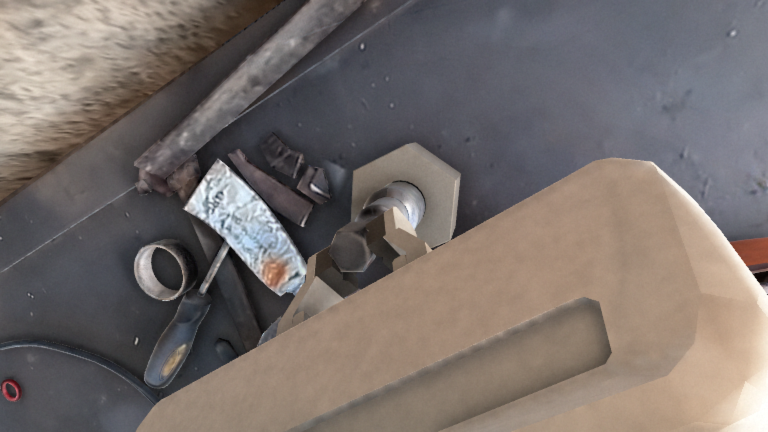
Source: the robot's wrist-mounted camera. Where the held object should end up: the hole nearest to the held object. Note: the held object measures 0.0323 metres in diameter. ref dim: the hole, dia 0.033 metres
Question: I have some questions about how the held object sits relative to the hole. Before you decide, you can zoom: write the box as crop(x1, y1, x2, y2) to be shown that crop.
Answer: crop(330, 150, 460, 280)
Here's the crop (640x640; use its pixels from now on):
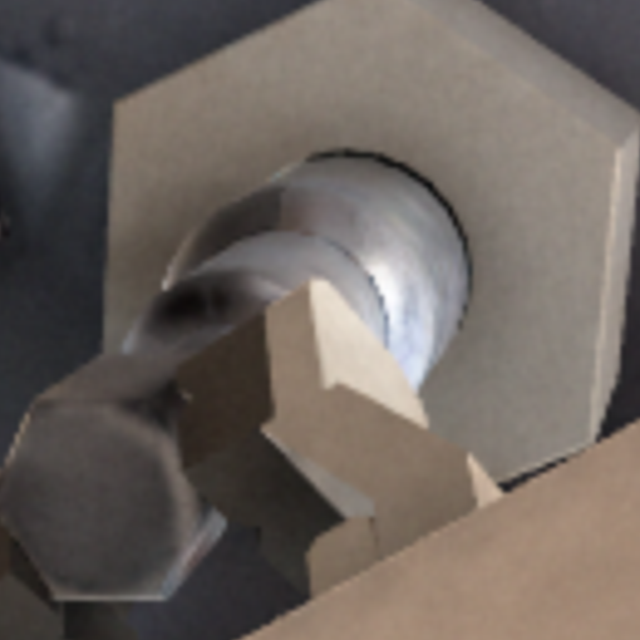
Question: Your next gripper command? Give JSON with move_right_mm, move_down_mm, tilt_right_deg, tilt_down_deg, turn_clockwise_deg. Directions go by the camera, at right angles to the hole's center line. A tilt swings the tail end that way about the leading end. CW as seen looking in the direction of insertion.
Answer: {"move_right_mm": -0.3, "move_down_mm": -0.1, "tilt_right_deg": -1, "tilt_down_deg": 1, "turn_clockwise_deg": 0}
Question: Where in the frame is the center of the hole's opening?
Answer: [349, 272]
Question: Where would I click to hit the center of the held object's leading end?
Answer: [347, 277]
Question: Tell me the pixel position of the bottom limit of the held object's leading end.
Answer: [346, 396]
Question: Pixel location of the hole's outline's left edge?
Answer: [230, 267]
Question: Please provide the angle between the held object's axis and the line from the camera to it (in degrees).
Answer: 15°
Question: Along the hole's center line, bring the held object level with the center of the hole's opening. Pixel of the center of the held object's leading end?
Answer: [352, 273]
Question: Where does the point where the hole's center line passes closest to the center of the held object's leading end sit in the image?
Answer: [344, 276]
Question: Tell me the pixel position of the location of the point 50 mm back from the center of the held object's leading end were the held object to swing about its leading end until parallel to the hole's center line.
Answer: [256, 357]
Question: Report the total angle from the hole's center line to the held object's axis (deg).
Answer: 1°
